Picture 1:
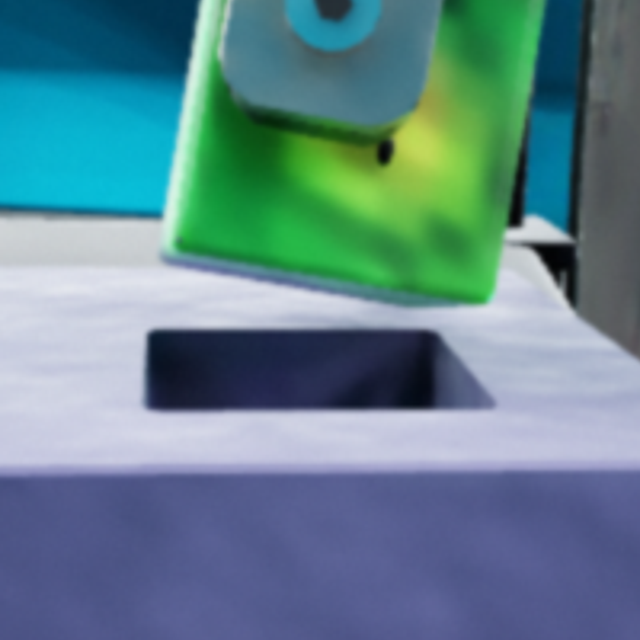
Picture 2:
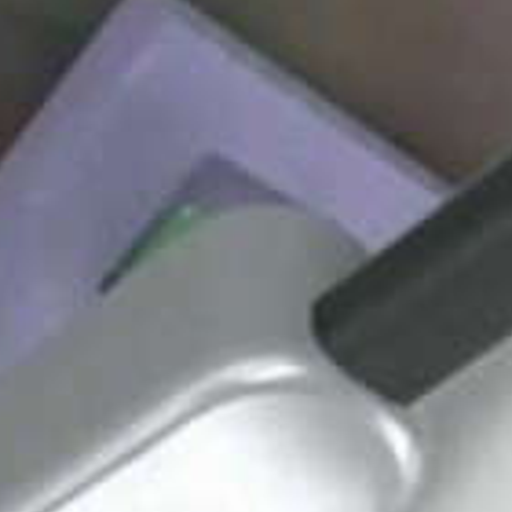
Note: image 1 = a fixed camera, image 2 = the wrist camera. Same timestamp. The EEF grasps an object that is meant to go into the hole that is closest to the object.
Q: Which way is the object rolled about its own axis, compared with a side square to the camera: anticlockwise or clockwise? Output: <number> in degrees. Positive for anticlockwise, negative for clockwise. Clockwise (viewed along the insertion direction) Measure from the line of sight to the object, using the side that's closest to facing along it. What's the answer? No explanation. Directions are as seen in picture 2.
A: -36
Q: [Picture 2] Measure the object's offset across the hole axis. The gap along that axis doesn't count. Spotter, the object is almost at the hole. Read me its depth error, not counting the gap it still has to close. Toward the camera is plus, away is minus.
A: -2 mm
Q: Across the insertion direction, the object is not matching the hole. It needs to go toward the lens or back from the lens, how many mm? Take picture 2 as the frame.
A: Toward the lens, 2 mm.
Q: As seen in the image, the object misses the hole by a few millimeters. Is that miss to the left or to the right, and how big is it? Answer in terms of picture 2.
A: To the left, 6 mm
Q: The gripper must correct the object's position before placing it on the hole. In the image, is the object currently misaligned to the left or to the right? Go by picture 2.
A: To the left
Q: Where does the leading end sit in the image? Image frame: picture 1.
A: (310, 284)
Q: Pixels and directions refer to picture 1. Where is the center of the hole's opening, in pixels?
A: (306, 365)
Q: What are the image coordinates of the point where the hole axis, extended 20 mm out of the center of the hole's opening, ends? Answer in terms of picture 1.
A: (311, 170)
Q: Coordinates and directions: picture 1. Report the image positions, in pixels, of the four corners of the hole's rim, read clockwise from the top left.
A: (144, 328), (433, 329), (506, 410), (141, 412)
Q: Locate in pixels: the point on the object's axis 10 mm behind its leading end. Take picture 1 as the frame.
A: (325, 192)
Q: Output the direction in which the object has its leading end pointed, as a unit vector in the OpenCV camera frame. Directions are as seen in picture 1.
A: [-0.17, 0.99, 0.00]
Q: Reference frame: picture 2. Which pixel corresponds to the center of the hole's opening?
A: (222, 261)
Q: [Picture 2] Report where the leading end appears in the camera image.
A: (206, 308)
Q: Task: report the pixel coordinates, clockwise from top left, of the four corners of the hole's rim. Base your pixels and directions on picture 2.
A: (207, 146), (345, 231), (236, 363), (93, 291)
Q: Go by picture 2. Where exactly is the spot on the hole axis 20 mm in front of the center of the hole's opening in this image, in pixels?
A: (255, 323)
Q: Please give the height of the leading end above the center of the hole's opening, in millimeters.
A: 7 mm
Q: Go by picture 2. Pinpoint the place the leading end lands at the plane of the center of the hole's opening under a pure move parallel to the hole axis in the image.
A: (196, 287)
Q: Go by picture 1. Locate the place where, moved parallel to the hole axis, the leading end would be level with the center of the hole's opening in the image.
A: (308, 349)
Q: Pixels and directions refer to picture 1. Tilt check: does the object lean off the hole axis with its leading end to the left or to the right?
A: Left
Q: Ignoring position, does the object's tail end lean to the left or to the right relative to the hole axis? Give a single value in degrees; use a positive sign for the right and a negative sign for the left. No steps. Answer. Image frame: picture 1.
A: 8
